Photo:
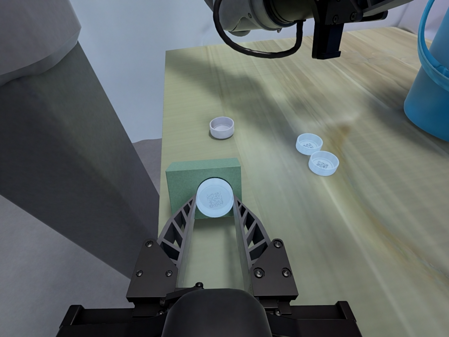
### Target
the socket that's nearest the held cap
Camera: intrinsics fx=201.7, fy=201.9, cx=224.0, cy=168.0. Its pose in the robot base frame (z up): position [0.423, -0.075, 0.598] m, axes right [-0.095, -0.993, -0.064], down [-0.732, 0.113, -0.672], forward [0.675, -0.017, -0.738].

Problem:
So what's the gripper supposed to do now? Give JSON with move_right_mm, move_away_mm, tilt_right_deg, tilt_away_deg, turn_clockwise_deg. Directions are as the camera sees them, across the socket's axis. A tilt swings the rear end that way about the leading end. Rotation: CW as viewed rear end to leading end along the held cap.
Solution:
{"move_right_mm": -0.1, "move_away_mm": -0.1, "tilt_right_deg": 0, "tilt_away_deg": 1, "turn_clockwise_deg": 0}
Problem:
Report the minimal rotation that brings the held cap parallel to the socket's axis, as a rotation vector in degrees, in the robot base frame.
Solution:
[0, -1, 0]
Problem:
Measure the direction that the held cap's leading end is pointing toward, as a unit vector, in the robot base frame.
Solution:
[0.85, -0.01, -0.52]
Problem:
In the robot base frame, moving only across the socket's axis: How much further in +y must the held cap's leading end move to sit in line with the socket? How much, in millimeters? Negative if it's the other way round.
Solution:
0.1
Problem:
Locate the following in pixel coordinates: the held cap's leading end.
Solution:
(214, 195)
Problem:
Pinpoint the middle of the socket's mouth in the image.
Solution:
(214, 193)
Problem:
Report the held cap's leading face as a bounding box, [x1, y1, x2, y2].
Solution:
[196, 178, 232, 211]
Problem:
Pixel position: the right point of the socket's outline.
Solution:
(232, 193)
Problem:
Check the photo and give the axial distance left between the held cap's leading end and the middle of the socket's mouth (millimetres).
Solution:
2.2
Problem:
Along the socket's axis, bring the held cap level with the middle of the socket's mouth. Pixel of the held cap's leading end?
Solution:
(214, 194)
